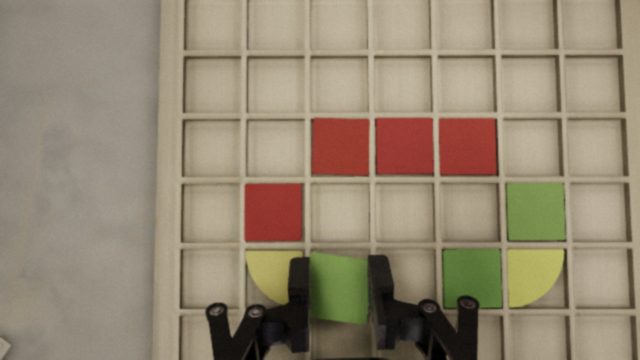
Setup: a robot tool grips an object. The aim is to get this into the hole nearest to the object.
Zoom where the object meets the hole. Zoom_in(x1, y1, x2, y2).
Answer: zoom_in(270, 240, 390, 360)
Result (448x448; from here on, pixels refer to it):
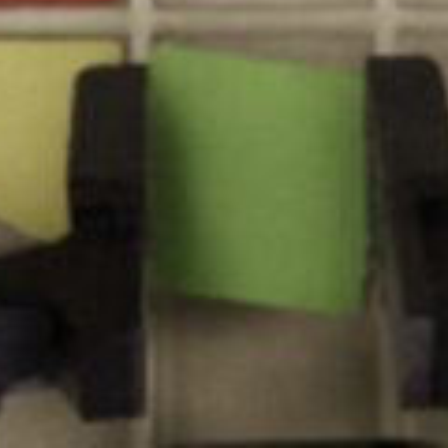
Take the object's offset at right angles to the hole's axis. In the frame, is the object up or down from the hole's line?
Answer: It's down from the line in the frame.
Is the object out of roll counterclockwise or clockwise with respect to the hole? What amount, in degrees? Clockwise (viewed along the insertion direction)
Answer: 8 degrees clockwise
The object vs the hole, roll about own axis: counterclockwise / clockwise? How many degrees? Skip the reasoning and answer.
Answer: 8 degrees clockwise
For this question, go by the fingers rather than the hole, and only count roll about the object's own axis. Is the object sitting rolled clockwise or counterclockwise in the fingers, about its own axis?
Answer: clockwise
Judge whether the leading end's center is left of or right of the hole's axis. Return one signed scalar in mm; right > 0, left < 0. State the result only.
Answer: -1.8
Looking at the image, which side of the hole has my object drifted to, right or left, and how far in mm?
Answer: Left, 1.8 mm
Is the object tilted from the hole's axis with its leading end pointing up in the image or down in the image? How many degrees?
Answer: 1 degree up
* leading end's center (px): (254, 175)
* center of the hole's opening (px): (264, 145)
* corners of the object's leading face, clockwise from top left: (154, 43), (385, 74), (355, 308), (123, 276)
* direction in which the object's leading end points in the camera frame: [0.01, 0.04, 1.00]
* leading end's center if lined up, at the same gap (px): (270, 167)
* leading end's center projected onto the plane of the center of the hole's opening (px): (249, 152)
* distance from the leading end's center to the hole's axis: 2.0 mm
